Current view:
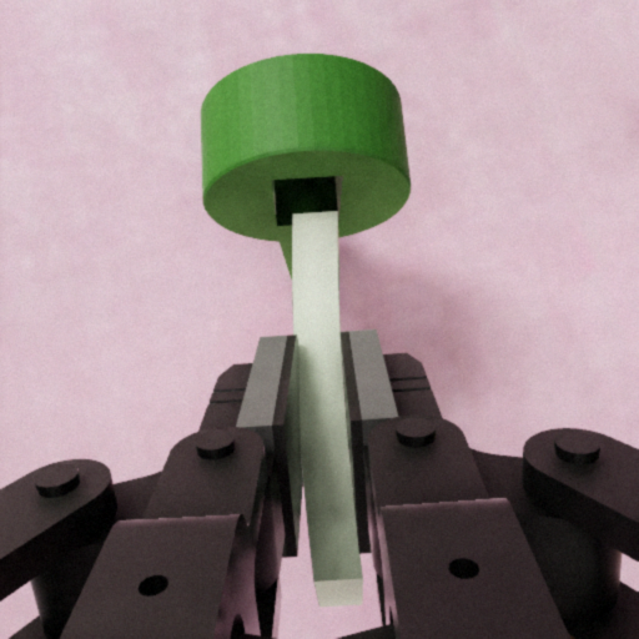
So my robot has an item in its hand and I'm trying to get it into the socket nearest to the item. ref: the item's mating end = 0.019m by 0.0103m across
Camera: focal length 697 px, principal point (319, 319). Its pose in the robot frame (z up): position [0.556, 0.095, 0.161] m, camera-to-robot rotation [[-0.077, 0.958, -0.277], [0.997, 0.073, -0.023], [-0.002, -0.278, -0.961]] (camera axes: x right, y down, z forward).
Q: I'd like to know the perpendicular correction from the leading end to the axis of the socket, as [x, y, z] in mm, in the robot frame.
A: [0.2, -1.5, 1.6]
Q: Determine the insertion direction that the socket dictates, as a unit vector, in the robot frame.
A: [-0.99, -0.15, 0.00]
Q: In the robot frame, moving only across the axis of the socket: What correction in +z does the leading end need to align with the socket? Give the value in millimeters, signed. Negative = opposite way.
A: 1.6
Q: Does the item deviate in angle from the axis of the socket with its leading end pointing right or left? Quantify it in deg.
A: 1 deg right
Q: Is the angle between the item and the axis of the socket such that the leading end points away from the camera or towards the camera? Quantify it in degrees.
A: 18 deg away
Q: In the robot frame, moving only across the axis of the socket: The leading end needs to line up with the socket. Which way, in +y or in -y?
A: -y
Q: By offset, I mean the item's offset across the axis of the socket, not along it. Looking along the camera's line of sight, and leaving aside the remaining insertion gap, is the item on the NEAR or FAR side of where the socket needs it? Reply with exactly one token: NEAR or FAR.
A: FAR
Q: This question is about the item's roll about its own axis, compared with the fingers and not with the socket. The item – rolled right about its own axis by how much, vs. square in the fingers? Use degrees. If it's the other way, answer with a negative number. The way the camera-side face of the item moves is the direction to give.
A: 1
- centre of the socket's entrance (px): (307, 202)
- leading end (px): (317, 241)
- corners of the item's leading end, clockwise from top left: (292, 214), (337, 210), (339, 265), (298, 268)
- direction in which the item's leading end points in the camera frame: [-0.05, -0.83, 0.55]
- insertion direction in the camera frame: [-0.07, -0.96, 0.28]
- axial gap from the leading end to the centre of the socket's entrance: 8.8 mm
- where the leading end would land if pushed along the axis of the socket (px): (314, 205)
